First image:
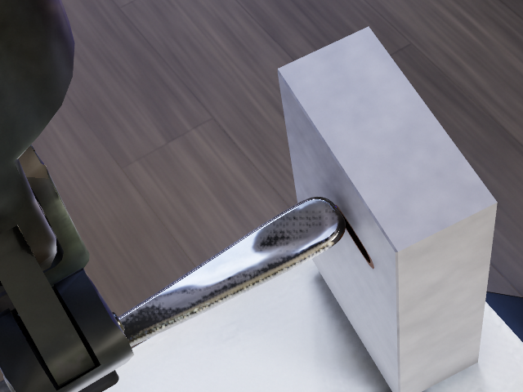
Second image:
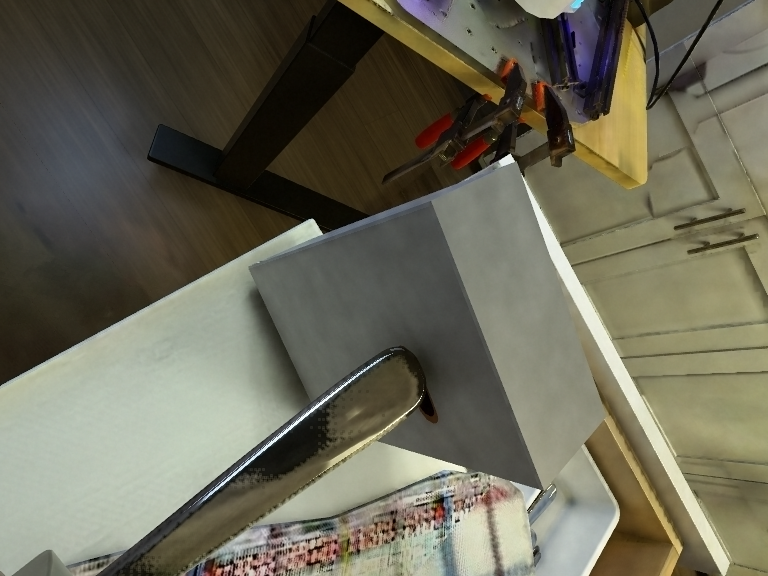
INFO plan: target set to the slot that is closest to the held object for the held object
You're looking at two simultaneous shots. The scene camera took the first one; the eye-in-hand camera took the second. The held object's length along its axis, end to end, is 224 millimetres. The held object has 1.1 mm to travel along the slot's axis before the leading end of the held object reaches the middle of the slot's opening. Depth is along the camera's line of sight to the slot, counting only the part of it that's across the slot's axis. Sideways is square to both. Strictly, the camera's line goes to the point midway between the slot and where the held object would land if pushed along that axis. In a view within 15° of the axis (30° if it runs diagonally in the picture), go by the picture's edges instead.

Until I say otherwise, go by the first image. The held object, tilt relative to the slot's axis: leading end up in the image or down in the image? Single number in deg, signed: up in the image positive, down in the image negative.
+4
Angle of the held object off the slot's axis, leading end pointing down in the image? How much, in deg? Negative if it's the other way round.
-4
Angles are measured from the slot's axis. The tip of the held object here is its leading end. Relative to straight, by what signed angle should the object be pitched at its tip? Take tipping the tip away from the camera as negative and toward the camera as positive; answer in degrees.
-3°
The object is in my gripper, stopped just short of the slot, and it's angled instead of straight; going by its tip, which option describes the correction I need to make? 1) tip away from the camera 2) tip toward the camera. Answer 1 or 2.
1
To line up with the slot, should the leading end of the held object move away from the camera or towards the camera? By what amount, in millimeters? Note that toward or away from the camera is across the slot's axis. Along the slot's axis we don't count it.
Away, 2.6 mm
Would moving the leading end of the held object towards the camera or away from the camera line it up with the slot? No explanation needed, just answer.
Away
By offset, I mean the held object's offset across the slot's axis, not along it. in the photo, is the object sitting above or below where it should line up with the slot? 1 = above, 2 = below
1
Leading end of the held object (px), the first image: [339, 210]
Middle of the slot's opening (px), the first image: [354, 236]
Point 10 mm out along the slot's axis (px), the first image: [326, 250]
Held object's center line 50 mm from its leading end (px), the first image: [202, 289]
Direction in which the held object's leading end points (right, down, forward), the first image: [0.86, -0.49, 0.11]
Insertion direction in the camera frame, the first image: [0.89, -0.43, 0.15]
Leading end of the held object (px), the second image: [419, 366]
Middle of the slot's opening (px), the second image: [416, 385]
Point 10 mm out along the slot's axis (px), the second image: [392, 403]
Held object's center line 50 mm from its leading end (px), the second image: [261, 482]
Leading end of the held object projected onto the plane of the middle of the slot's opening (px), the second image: [422, 364]
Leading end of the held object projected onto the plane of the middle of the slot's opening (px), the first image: [342, 209]
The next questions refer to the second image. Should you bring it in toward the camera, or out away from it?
Out away from it
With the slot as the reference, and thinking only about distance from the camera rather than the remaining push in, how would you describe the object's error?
Closer to the camera than the target
